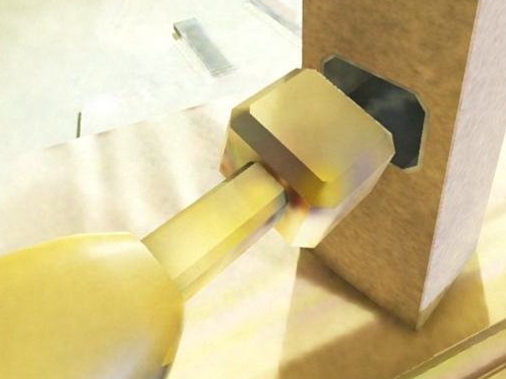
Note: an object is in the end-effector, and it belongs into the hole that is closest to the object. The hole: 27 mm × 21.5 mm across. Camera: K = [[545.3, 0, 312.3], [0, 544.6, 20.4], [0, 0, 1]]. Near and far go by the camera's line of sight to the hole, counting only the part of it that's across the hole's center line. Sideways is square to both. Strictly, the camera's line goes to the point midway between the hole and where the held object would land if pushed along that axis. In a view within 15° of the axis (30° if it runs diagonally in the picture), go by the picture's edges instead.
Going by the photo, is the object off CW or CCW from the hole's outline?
It's off 18° CW.
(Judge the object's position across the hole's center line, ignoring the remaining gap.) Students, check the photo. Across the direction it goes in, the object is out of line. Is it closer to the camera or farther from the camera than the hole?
Closer
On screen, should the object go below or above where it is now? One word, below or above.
below
